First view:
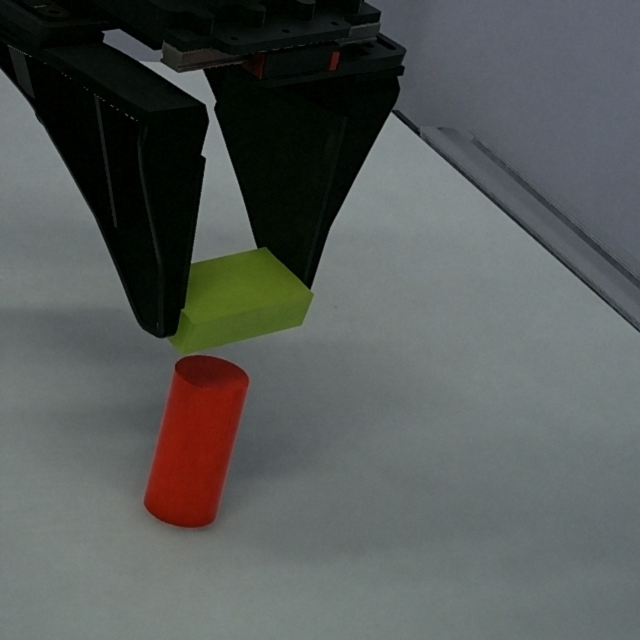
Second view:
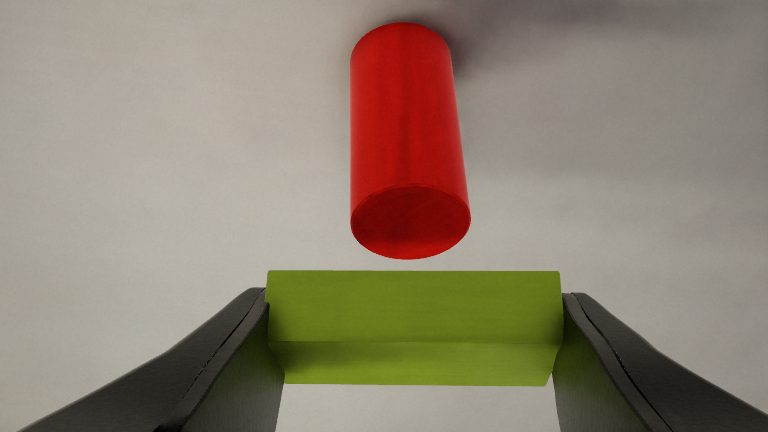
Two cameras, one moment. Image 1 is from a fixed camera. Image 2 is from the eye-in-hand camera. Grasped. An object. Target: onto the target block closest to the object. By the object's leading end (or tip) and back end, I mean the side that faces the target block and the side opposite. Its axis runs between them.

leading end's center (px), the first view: [219, 315]
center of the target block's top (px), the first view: [212, 372]
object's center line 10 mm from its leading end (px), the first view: [228, 291]
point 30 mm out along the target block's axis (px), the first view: [232, 288]
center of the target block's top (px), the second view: [410, 225]
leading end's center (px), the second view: [413, 297]
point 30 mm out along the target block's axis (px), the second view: [418, 355]
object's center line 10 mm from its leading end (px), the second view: [413, 349]
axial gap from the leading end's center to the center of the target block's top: 19.2 mm
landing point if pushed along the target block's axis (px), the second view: [408, 217]
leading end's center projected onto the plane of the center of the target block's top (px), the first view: [206, 369]

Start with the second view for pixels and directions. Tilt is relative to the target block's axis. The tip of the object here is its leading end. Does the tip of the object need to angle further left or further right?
Further left

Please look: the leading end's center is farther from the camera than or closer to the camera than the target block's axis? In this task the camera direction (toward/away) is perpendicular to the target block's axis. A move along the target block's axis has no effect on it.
closer

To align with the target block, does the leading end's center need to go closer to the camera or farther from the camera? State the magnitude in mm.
2.4 mm farther

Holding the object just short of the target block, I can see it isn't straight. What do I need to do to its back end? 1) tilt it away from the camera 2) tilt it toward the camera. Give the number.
2

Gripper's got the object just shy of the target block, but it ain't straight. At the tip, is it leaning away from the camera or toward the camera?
Toward

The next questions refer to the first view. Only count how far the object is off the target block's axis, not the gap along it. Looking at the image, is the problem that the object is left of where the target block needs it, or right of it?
It's left of it.

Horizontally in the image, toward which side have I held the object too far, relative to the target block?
The left.

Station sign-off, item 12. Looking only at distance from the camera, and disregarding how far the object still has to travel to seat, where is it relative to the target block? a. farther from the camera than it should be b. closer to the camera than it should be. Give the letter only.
a

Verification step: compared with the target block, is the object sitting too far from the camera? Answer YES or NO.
YES
